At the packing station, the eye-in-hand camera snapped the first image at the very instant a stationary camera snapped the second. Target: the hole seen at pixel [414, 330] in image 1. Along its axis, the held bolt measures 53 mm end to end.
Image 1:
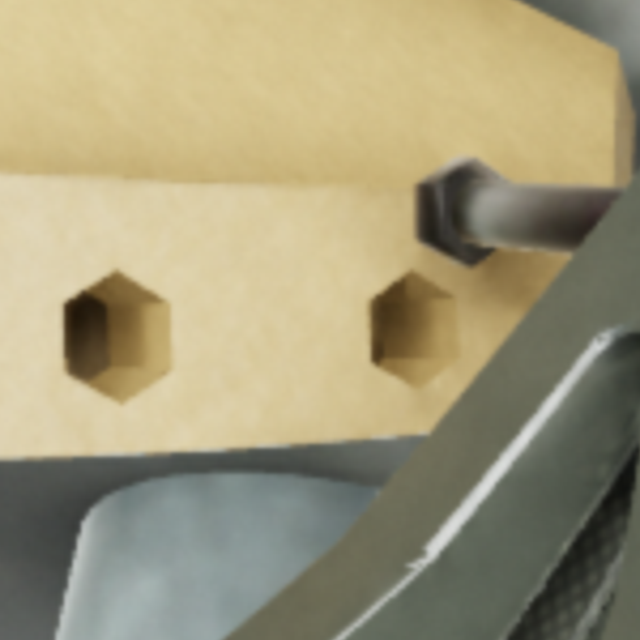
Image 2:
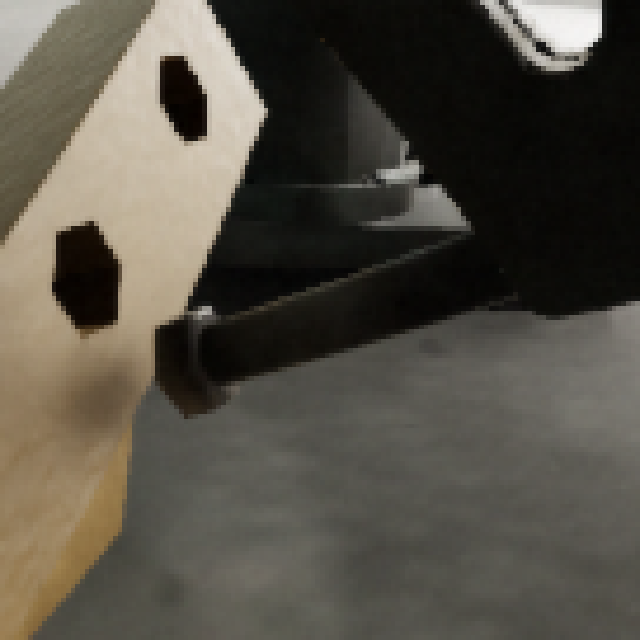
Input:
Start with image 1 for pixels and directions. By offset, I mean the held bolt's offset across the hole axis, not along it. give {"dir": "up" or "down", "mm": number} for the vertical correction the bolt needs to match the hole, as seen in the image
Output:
{"dir": "down", "mm": 10.0}
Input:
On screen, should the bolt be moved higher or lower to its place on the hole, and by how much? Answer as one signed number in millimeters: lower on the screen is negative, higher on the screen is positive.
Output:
-10.0 mm
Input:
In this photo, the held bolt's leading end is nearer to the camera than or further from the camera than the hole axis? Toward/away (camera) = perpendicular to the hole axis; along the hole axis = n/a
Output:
further
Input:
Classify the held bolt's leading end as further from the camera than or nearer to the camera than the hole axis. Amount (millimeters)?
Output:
1.8 mm further
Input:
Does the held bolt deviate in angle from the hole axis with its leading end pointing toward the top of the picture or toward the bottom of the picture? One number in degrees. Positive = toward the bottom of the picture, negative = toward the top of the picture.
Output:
-7
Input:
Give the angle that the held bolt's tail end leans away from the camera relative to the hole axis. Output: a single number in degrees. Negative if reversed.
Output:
-5
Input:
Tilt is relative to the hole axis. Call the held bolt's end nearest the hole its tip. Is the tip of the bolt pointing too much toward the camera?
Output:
No
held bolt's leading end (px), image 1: (451, 210)
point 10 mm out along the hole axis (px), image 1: (486, 327)
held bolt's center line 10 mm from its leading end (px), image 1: (518, 215)
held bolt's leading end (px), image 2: (177, 367)
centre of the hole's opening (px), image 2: (88, 278)
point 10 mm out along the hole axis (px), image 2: (186, 259)
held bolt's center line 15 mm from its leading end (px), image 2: (328, 321)
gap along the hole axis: 4.4 mm
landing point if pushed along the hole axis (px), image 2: (136, 371)
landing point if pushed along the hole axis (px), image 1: (420, 214)
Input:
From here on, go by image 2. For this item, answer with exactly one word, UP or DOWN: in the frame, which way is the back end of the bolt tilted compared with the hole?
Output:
UP
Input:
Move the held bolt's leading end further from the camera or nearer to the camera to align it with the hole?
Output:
nearer
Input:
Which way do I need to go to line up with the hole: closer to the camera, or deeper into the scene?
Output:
Closer to the camera.
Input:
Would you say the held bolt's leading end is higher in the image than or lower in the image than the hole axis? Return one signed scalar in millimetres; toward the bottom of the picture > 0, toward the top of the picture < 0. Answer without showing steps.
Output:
8.6
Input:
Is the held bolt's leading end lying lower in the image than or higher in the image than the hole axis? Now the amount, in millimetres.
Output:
8.6 mm lower
